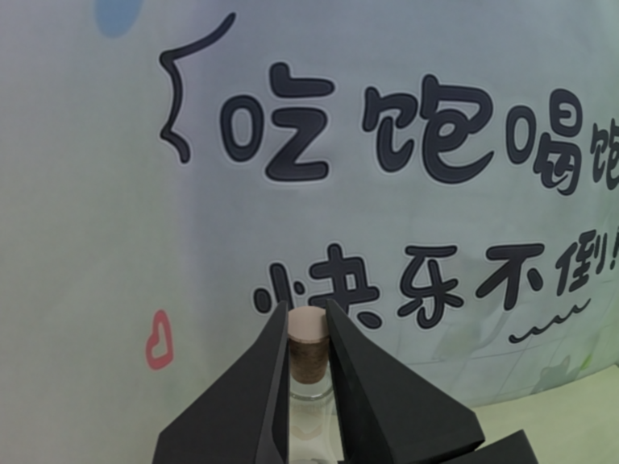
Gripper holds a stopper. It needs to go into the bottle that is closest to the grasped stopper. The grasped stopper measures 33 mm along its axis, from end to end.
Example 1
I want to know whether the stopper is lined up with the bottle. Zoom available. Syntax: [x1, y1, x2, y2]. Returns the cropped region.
[230, 310, 370, 450]
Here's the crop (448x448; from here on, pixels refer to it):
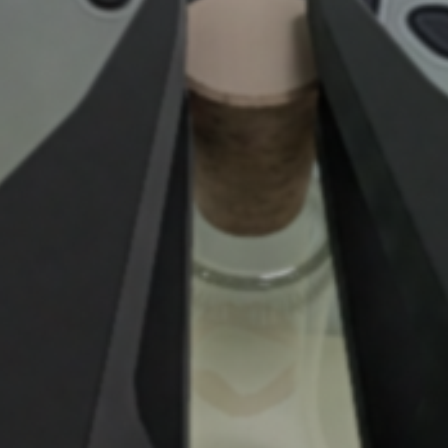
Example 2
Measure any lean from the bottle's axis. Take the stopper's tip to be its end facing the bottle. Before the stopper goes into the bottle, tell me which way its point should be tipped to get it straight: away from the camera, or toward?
Toward
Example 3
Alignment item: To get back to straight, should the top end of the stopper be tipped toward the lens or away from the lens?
The top end should be tipped 2° away from the lens.
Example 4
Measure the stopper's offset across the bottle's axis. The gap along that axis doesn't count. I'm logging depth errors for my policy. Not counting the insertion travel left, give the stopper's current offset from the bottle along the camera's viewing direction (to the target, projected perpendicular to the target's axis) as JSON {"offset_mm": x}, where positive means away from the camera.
{"offset_mm": 1.6}
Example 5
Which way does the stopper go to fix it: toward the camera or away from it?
Toward the camera, 1.6 mm.
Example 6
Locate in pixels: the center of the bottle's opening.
(250, 213)
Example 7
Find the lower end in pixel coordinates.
(249, 197)
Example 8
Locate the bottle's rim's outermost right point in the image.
(323, 214)
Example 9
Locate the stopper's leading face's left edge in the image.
(193, 195)
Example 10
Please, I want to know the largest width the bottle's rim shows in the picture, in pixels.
146 px
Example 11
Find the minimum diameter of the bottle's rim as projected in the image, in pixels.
108 px
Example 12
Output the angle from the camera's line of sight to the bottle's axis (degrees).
39°
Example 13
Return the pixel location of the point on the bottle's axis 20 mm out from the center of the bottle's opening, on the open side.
(252, 124)
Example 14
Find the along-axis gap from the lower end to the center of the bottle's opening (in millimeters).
2.0 mm
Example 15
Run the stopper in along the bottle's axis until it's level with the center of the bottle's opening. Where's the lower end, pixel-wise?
(249, 205)
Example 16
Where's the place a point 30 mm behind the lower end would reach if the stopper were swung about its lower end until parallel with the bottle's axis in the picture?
(253, 52)
